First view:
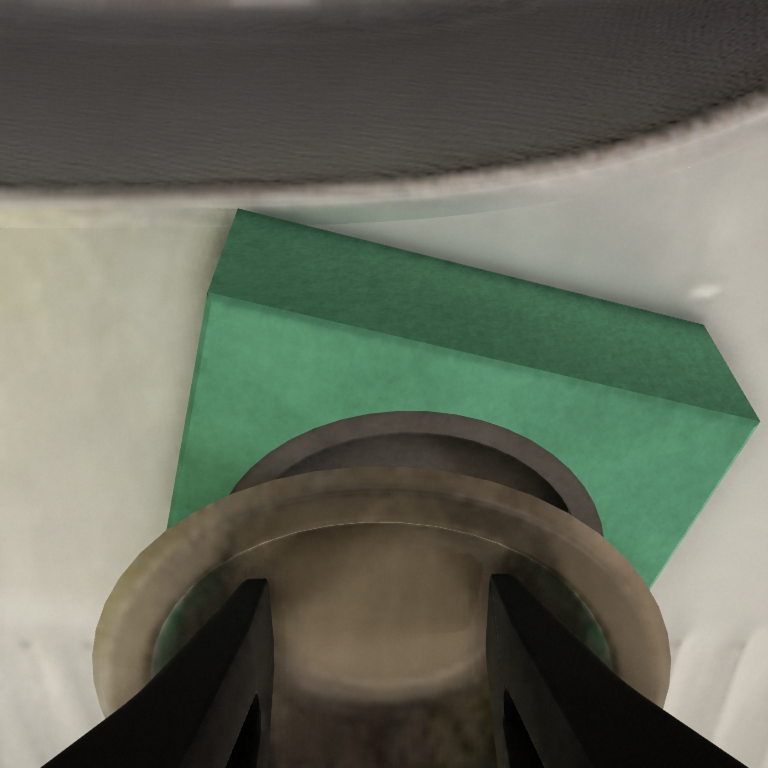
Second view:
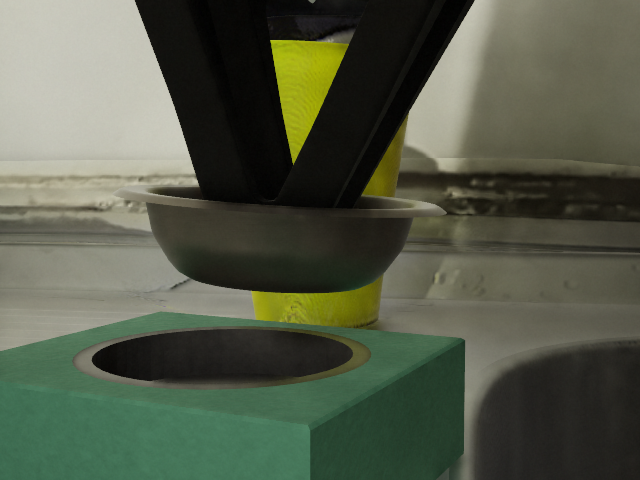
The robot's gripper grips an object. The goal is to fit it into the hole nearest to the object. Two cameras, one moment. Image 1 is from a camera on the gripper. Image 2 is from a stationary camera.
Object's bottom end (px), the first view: (382,595)
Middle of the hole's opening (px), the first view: (407,566)
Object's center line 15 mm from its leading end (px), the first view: (381,683)
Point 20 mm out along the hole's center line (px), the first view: (410,672)
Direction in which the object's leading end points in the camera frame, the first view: [0.00, -0.52, 0.86]
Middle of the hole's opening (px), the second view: (224,352)
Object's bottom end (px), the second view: (276,280)
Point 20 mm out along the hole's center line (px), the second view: (223,259)
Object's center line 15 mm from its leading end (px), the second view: (280,210)
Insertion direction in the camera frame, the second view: [0.00, 1.00, 0.09]
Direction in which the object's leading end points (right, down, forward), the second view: [-0.06, 0.99, 0.10]
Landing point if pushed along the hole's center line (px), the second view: (277,350)
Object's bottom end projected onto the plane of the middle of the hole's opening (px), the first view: (382,518)
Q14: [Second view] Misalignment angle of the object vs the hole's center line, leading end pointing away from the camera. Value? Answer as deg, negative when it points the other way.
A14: +1
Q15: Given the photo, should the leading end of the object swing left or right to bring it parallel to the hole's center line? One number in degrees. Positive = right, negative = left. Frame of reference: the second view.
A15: +3
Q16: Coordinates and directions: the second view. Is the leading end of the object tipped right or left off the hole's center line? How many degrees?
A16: Left, 3°
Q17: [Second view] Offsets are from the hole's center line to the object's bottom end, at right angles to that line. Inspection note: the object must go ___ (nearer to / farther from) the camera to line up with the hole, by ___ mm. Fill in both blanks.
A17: Nearer to, 1.0 mm
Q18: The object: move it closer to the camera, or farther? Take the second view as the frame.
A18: Closer
